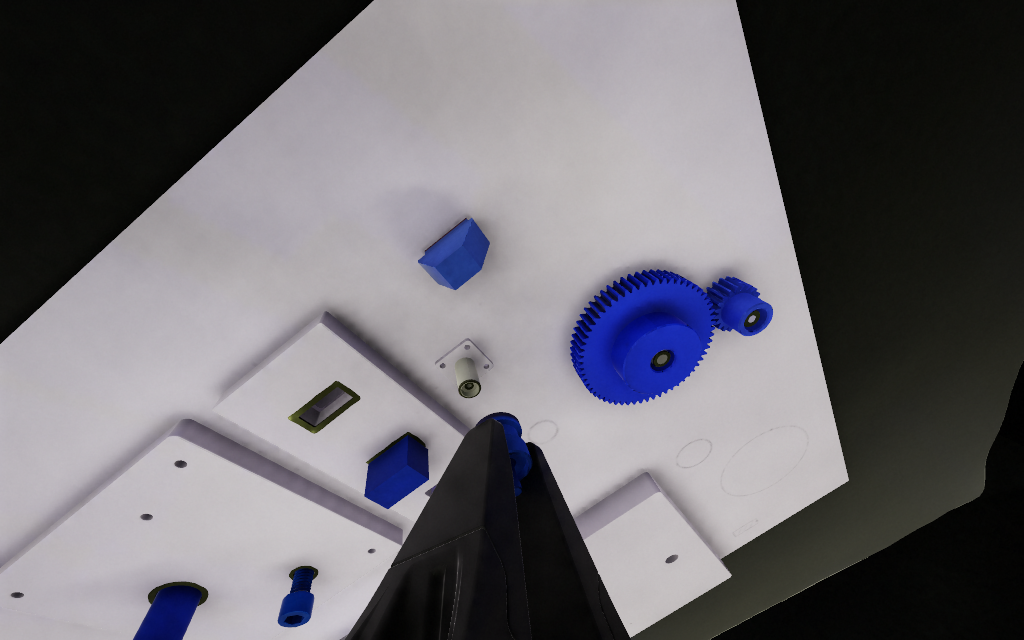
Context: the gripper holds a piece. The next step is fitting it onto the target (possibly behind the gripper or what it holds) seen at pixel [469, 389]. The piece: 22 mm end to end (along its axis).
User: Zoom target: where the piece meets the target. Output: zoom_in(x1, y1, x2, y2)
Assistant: zoom_in(340, 330, 560, 550)
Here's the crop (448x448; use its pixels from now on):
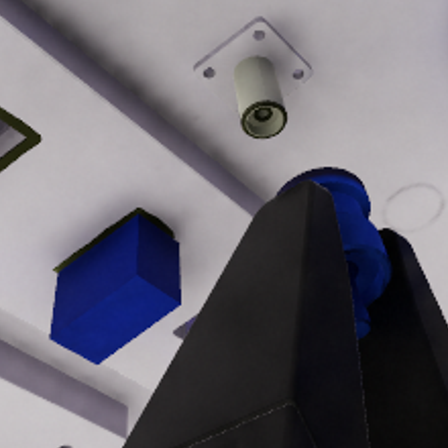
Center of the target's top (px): (264, 121)
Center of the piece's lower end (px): (318, 202)
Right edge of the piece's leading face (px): (365, 188)
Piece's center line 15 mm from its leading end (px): (343, 283)
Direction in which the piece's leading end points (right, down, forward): [-0.25, -0.46, 0.85]
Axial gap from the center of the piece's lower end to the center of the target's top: 26 mm
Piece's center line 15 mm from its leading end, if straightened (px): (340, 284)
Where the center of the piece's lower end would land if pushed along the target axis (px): (290, 99)
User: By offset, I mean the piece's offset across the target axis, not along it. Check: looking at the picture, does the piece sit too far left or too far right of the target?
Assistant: Too far right
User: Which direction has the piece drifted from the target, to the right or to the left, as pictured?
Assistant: It has drifted to the right.
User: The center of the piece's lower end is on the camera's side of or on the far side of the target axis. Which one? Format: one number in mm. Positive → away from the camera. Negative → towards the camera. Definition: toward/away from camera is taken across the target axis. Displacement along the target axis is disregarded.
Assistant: -3
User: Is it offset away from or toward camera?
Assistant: Toward
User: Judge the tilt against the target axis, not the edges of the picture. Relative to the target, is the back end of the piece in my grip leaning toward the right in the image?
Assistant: Yes
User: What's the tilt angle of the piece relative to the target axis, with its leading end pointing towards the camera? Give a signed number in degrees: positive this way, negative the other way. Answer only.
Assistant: 0
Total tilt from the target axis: 2°
